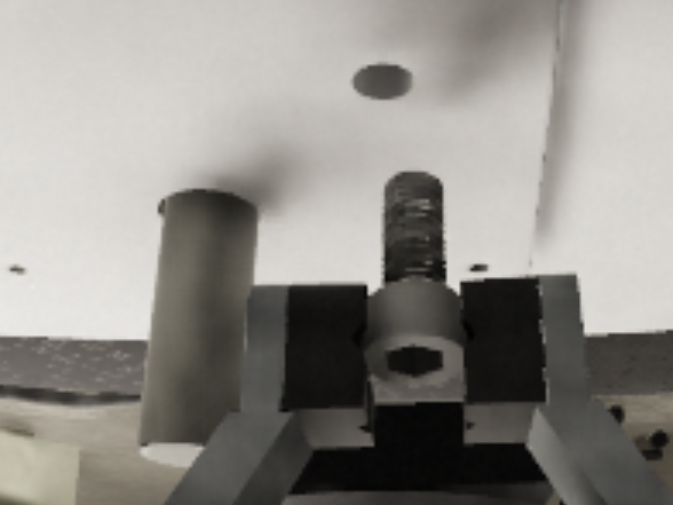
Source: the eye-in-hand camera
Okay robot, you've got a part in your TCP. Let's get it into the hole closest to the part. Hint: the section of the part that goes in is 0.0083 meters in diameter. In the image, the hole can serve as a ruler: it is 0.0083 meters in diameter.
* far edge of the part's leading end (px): (413, 207)
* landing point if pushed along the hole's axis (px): (412, 125)
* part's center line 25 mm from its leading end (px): (414, 339)
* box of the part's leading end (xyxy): [383, 167, 443, 207]
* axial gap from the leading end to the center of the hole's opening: 10.2 mm

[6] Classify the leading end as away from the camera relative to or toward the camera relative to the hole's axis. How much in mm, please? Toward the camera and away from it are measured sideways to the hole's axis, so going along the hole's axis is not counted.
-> away, 10.8 mm

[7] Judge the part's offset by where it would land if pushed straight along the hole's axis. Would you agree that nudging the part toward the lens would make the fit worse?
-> No
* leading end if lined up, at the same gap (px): (382, 146)

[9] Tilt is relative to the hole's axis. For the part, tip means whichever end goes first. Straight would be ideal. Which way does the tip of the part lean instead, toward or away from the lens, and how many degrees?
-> Away from the lens, 12.2°

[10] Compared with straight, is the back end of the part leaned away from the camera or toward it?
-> Toward the camera

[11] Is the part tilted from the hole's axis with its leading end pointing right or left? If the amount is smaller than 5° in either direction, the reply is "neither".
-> neither
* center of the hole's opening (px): (383, 82)
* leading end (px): (413, 187)
